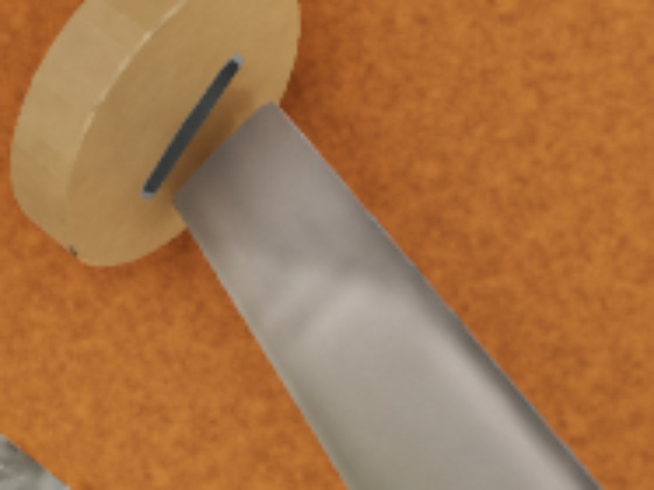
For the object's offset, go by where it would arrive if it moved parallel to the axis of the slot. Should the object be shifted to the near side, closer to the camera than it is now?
Yes

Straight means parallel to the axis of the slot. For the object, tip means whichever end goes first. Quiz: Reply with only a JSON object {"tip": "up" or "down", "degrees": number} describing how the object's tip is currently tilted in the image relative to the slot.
{"tip": "up", "degrees": 12}

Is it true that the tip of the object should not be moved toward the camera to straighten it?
No

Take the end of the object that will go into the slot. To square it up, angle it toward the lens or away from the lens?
Toward the lens

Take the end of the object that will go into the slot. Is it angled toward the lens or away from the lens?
Away from the lens
